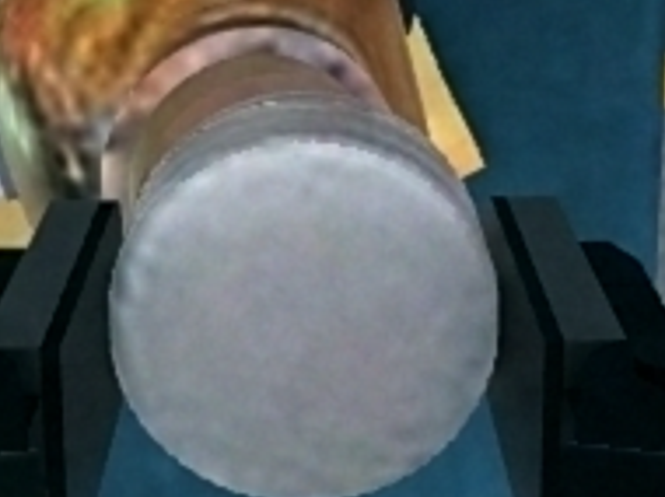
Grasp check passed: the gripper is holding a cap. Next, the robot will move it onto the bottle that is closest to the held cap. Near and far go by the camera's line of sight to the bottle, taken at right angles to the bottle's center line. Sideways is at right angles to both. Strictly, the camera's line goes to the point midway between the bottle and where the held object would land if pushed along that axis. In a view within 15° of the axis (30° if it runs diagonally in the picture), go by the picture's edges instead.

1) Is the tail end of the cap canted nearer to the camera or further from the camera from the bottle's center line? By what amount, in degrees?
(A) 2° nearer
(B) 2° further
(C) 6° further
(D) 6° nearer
D
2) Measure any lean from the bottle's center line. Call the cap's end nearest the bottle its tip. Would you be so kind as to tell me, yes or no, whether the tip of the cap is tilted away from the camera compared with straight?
Yes
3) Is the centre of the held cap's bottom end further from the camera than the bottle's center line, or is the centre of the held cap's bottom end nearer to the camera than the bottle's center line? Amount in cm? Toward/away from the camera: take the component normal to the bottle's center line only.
Further, 0.01 cm
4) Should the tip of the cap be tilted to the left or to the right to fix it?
The tip should be tilted to the left.
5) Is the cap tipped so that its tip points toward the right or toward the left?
Its tip points toward the right.
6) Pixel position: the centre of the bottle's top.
(271, 204)
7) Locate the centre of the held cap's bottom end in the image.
(304, 262)
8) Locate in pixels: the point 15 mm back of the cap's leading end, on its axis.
(304, 320)
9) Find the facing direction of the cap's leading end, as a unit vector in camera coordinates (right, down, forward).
[-0.02, -0.20, 0.98]
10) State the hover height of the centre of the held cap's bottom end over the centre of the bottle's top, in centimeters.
1.78 cm
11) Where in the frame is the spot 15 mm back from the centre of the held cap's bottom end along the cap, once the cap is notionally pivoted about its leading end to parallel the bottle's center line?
(336, 320)
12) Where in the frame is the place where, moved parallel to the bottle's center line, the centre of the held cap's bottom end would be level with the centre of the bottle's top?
(272, 205)
